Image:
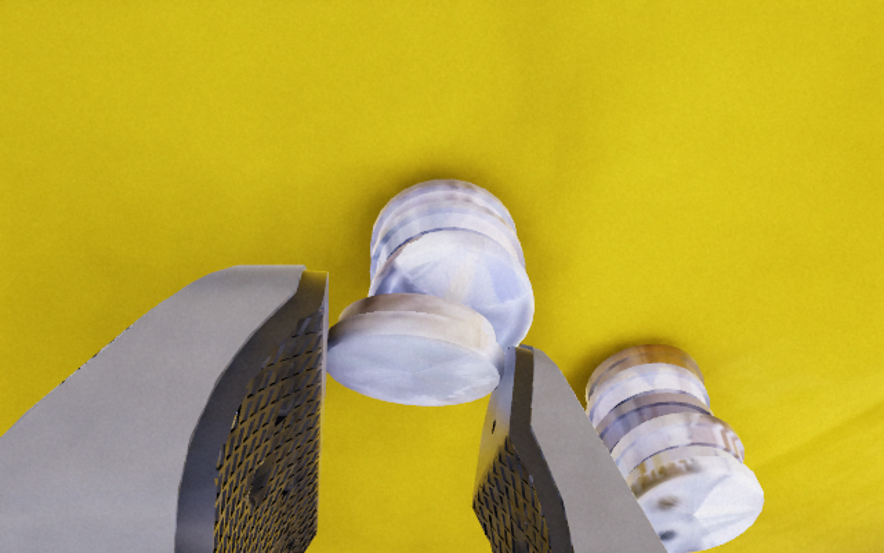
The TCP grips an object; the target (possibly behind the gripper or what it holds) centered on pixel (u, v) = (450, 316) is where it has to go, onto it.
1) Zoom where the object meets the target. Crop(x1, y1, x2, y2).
crop(250, 180, 610, 540)
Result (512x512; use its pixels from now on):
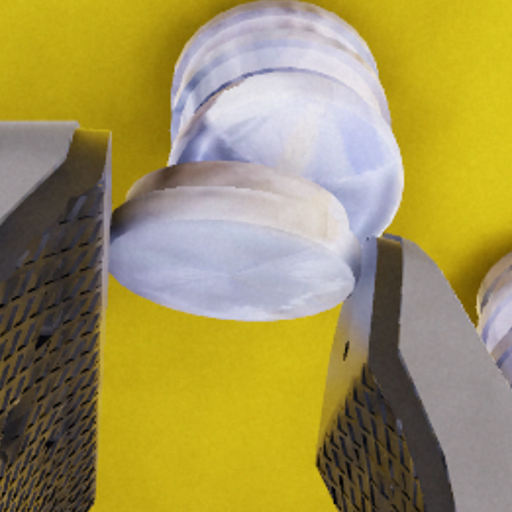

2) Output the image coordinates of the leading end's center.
(236, 217)

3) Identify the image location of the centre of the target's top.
(285, 193)

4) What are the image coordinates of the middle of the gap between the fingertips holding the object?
(237, 221)

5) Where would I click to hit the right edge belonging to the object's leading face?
(349, 225)

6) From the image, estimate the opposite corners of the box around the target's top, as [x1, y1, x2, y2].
[165, 92, 404, 281]

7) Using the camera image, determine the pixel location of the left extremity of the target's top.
(164, 196)

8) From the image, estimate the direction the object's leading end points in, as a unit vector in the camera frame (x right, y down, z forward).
[0.08, -0.85, 0.53]

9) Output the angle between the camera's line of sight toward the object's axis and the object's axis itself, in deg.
64°

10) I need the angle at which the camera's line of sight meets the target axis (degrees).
38°

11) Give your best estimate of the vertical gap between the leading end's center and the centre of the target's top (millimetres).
4.9 mm

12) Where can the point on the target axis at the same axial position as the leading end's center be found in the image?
(287, 223)

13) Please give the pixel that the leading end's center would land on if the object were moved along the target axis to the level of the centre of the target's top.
(236, 188)

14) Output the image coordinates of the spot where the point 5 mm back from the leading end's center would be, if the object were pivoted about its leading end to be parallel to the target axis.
(235, 249)

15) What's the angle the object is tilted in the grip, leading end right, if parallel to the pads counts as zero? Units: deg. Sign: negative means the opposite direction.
0

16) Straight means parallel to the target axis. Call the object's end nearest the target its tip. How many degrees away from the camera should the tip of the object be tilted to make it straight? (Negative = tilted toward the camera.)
23°

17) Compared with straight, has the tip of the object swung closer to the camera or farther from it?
closer

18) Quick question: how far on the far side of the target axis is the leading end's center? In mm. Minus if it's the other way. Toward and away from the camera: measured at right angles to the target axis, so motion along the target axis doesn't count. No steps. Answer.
-1.0

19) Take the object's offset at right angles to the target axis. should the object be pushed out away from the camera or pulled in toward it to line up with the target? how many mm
pushed out away from the camera, 1.0 mm

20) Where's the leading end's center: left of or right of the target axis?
Left
